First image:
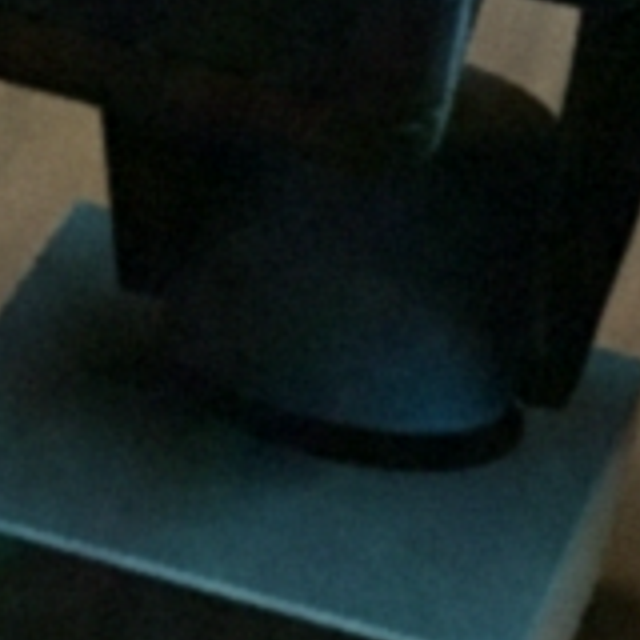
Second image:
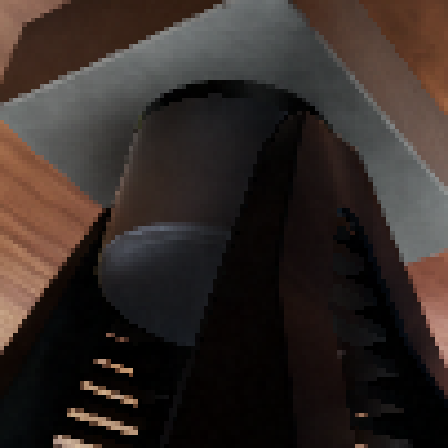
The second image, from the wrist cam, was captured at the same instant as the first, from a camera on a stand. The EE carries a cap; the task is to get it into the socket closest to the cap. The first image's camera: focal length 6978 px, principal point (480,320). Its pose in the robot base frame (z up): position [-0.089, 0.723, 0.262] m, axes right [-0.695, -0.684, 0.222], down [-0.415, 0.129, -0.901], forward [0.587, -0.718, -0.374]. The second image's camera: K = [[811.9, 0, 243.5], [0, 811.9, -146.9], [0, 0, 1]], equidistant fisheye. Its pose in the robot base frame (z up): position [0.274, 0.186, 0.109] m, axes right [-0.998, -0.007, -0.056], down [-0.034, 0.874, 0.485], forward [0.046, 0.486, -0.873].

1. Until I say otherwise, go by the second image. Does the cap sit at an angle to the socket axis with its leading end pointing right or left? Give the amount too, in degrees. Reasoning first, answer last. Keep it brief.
Leading end at (229,168)
20 mm back along its center line: (210,265)
If it were straight, that would be at (219,271)
The difference has a component of 9.4 px left
At about 6.96 px/mm, that's 9.4 / 6.96 = 1.4 mm
Its rear end leans asin(1.4 / 20) = 4° that way, so its leading end points right
Final answer: 4° right
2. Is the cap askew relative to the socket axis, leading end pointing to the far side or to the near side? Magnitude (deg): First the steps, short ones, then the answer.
If it were straight, the cap would be seen about 51° from end-on
It's seen about 48° from end-on
Its rear end leans 51 - 48 = 3° to the near side, so its leading end points to the far side
Final answer: 3° to the far side
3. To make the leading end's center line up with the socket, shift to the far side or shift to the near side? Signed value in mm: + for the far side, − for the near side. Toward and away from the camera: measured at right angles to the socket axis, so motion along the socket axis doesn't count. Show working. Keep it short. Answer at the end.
The second image: leading end at (229,168), socket at (234,149)
The first image: leading end at (329,364), socket at (344,388)
Let g be the gap along the axis, d the offset away from the second image's camera, and s the offset to the right in the second image
s ≈ -0.6 mm
In the second image it looks 3.0 mm out along the axis: 0.77 g + 0.64 d = 3.0
In the first image it looks 1.7 mm out along the axis: 0.92 g - 0.28 d - 0.27 s = 1.7
Solving: g = 2.3 mm, d = 2.0 mm
Final answer: -2.0
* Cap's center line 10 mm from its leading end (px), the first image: (354,259)
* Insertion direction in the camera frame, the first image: [-0.22, 0.90, 0.37]
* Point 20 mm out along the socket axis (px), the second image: (225,251)
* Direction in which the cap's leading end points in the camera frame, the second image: [0.12, -0.42, 0.90]
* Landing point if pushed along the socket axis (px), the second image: (230,157)
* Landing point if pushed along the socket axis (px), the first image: (323,388)
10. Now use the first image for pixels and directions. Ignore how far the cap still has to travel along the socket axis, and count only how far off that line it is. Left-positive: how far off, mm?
1.8 mm
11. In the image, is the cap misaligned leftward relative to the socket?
Yes
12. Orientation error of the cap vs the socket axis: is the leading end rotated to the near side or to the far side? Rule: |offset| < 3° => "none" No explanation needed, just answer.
Near side
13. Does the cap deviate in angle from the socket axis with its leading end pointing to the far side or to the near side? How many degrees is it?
5° to the near side
